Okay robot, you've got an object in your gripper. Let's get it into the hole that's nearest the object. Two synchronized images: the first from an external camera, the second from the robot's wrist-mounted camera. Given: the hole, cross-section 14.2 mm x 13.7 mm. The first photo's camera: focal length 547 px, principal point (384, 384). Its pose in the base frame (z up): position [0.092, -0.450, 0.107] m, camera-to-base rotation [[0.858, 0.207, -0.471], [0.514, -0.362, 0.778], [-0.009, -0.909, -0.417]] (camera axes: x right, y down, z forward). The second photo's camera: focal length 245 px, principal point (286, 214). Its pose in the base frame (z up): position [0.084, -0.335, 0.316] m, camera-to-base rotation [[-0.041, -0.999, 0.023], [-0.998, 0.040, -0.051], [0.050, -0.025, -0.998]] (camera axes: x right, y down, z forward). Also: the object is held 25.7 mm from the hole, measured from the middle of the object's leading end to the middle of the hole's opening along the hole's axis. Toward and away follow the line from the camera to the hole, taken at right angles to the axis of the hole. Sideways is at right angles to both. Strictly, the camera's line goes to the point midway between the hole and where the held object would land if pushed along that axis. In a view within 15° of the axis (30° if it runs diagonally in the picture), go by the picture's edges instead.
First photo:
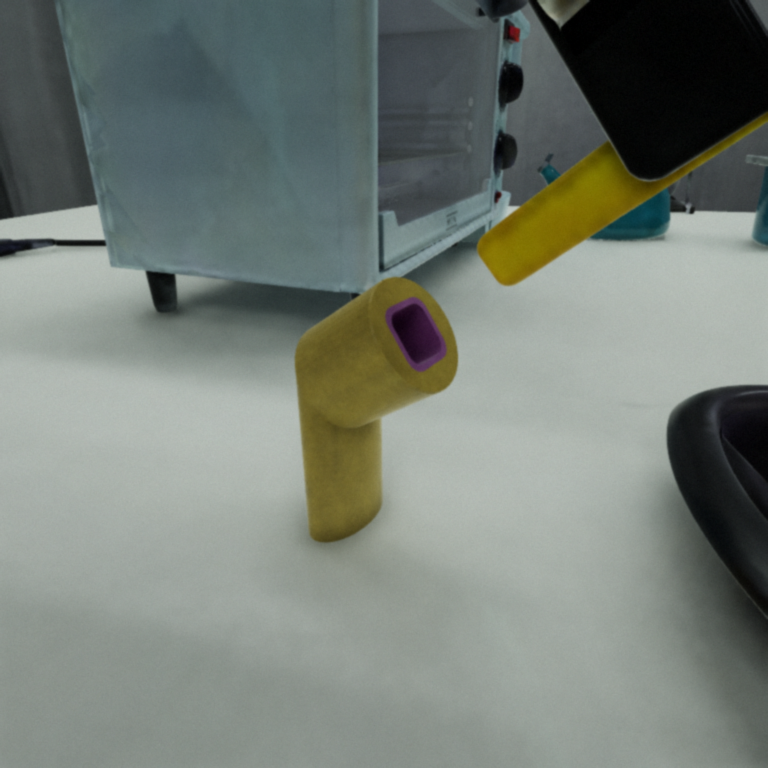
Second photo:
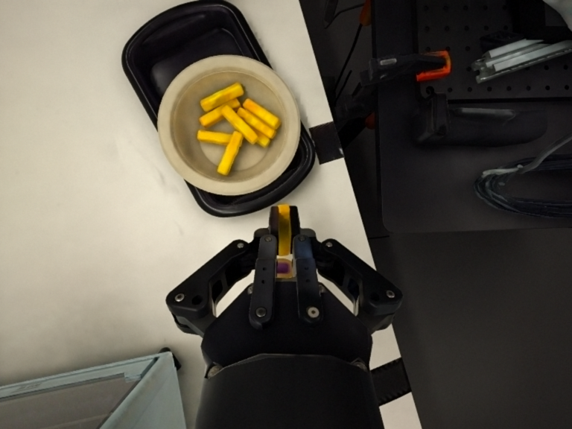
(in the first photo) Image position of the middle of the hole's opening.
(417, 333)
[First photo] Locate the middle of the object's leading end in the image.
(493, 263)
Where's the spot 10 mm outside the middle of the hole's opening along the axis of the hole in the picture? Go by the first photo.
(449, 316)
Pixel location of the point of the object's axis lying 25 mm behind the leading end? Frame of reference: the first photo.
(603, 186)
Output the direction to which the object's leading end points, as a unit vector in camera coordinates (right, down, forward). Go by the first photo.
[-0.65, 0.40, 0.65]
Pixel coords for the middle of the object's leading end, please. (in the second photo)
(282, 252)
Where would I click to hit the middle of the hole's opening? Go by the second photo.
(281, 268)
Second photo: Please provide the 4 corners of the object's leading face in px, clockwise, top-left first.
(276, 249), (287, 248), (289, 256), (278, 257)
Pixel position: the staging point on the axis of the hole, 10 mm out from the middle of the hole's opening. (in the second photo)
(281, 261)
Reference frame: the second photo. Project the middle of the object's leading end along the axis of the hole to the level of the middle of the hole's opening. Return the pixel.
(282, 271)
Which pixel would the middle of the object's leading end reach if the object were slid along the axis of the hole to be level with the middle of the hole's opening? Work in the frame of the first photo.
(406, 314)
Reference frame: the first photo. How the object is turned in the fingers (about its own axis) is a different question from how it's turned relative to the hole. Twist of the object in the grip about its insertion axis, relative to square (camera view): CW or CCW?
CCW
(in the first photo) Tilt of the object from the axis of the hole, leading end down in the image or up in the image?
Down
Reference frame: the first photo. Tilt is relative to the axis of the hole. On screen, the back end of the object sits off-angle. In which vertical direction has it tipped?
Up
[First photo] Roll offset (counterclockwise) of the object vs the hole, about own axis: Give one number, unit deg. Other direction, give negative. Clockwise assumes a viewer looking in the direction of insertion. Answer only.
7
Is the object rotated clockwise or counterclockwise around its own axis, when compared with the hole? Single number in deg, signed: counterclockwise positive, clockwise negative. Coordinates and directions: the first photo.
7
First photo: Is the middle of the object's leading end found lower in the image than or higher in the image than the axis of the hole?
Higher
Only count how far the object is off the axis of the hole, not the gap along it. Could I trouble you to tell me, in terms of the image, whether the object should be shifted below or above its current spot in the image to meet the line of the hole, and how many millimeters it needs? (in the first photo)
Below, 5.1 mm
